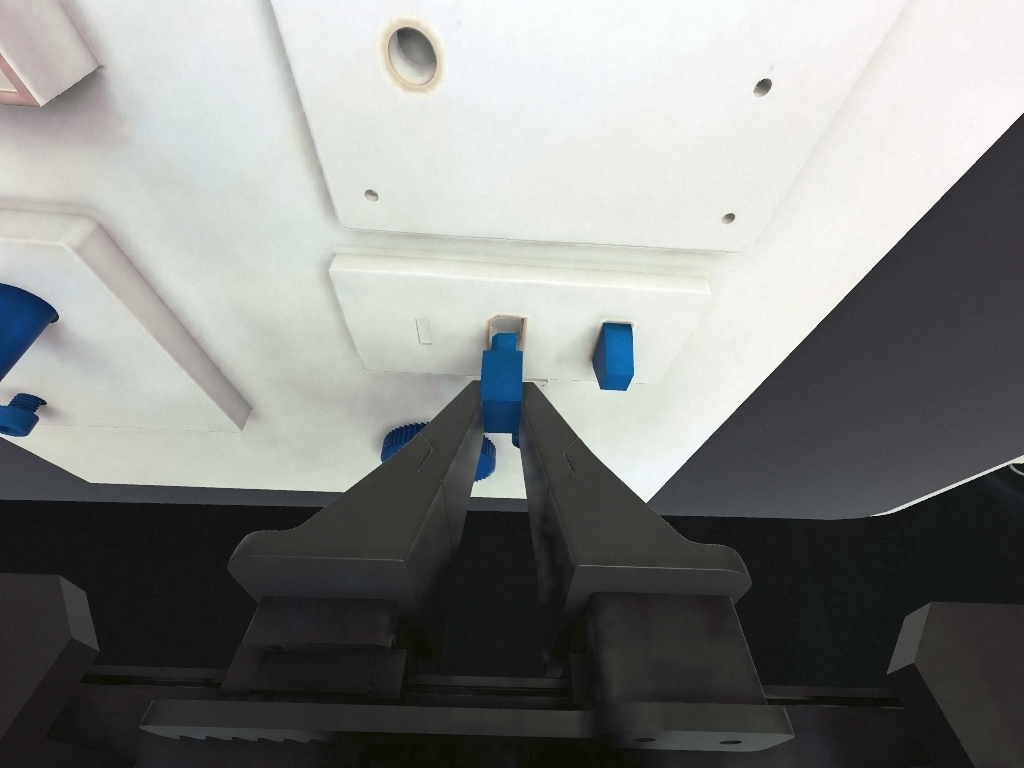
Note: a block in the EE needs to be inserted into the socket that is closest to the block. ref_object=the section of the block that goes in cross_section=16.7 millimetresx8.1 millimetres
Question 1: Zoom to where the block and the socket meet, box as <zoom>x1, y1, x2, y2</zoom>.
<zoom>420, 240, 630, 450</zoom>
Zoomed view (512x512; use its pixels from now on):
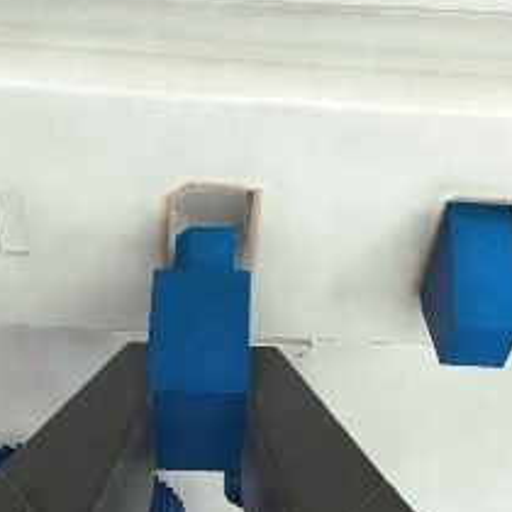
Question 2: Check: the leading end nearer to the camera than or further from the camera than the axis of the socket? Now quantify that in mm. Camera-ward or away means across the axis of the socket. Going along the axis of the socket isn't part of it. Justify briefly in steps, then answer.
Leading end at (206,264), socket at (208,237)
Gap along the axis ≈ 7.5 mm
Pushed straight in, it lands at (207,223)
Its miss has a component of 13.5 px nearer to the camera
Scale that way ≈ 4.68 px/mm
Offset = 13.5 / 4.68 = 2.9 mm
Answer: nearer, 2.9 mm
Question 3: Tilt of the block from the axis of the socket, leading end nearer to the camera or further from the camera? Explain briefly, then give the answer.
If it were straight, the block would be seen about 51° from end-on
It's seen about 53° from end-on
Its back end leans 53 - 51 = 2° further from the camera, so its leading end points nearer to the camera
Answer: nearer
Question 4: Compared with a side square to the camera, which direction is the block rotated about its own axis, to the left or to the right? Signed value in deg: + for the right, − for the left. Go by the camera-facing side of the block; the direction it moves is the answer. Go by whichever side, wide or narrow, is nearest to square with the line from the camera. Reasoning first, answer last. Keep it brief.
Across its leading end, its midline runs from (177,264) to (235,265)
Square to the camera, that would run from (177,263) to (235,266)
So it's rolled about 2° to the left
Answer: -2
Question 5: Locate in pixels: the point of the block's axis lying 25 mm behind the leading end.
(199,427)
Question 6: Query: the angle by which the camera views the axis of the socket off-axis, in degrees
49°
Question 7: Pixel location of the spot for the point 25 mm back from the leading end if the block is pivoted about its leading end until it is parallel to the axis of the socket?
(202,423)
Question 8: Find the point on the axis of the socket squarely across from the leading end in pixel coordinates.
(207,278)
